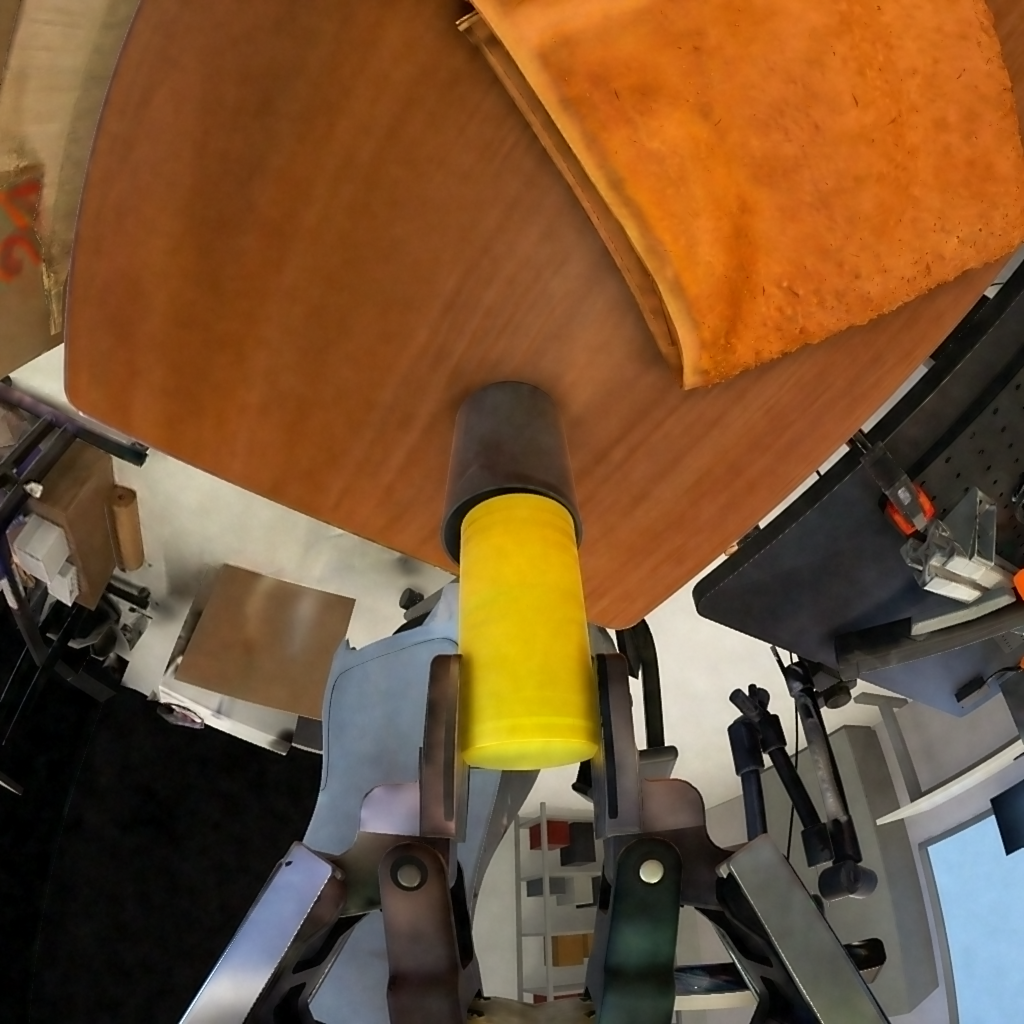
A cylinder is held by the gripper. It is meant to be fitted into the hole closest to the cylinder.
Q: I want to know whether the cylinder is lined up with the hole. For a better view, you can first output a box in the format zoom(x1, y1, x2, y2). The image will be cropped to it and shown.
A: zoom(260, 280, 840, 860)
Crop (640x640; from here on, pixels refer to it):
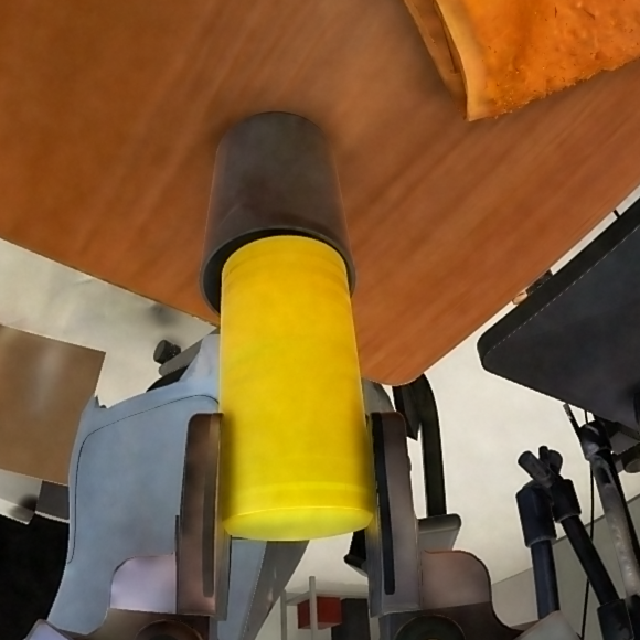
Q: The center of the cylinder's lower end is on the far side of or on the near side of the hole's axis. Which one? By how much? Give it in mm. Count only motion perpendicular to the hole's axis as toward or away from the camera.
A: Near side, 18.1 mm
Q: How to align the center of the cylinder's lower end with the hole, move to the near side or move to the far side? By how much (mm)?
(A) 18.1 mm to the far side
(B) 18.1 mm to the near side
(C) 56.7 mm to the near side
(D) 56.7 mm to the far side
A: A
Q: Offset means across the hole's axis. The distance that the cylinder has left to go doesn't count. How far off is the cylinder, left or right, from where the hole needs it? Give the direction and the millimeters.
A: 1.7 mm right
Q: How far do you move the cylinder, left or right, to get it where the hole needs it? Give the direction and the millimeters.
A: 1.7 mm left
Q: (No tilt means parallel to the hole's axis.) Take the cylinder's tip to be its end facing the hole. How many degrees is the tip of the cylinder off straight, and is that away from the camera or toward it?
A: 8°, toward the camera
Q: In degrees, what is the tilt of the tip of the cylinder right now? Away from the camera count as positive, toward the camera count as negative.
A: -8°
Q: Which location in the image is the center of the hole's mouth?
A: x=277, y=285
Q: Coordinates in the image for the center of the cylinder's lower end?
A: x=284, y=275
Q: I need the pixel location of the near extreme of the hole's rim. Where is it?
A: x=275, y=228
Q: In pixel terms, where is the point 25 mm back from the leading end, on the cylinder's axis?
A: x=289, y=368
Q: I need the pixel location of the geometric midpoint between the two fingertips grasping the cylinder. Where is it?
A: x=296, y=432
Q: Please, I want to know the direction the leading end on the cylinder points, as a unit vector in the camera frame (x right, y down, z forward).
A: [-0.04, -0.77, 0.63]
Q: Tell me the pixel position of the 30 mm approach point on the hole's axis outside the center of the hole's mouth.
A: x=279, y=374
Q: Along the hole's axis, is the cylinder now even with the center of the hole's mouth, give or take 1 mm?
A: No
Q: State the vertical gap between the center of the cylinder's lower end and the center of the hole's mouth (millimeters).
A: 14.3 mm
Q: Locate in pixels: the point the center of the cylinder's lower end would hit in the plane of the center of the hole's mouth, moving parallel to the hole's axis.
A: x=282, y=236
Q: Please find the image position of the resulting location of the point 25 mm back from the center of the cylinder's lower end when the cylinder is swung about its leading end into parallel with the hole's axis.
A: x=286, y=360
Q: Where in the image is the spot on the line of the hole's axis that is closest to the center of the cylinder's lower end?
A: x=278, y=324
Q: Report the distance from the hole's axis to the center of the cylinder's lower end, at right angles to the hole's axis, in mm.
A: 18.2 mm
